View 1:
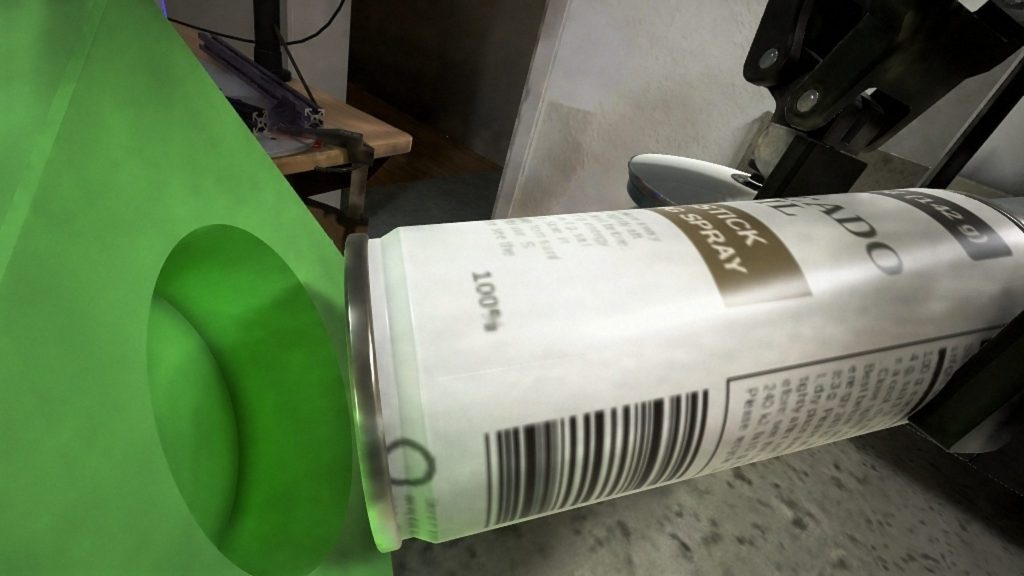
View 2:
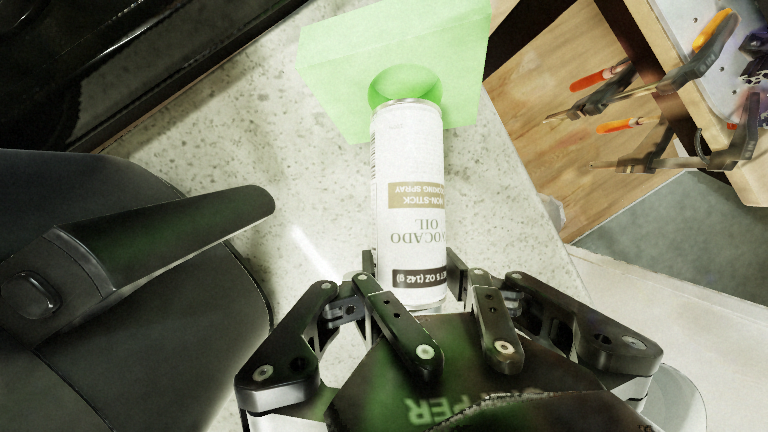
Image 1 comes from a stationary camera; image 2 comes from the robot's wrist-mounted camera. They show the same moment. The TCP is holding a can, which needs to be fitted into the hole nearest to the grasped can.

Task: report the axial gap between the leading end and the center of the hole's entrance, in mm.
11 mm
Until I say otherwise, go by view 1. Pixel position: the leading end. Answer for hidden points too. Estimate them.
(366, 384)
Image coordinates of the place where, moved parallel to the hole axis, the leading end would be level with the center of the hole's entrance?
(302, 404)
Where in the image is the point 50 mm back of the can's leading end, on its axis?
(629, 342)
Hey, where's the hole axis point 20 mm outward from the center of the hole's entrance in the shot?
(406, 350)
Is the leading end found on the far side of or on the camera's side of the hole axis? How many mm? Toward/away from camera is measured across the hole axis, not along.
Far side, 5 mm
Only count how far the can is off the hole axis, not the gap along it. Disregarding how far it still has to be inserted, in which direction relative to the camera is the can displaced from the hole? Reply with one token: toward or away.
away
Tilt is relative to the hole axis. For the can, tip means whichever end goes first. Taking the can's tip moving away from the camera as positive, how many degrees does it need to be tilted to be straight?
12°
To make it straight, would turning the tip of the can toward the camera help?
No
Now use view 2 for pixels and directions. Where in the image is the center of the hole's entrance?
(404, 98)
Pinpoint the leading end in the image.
(405, 117)
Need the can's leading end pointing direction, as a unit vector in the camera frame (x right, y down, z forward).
[-0.02, -1.00, 0.04]
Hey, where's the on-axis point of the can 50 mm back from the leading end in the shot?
(406, 185)
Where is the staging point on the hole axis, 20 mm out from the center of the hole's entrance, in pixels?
(405, 121)
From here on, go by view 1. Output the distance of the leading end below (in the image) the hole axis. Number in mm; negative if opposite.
3
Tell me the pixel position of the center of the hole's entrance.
(282, 388)
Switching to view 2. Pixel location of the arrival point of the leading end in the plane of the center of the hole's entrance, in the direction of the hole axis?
(405, 104)
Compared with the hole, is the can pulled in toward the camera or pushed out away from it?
Pushed out
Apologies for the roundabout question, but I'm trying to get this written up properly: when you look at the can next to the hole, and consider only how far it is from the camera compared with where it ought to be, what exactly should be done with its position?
Move it closer to the camera
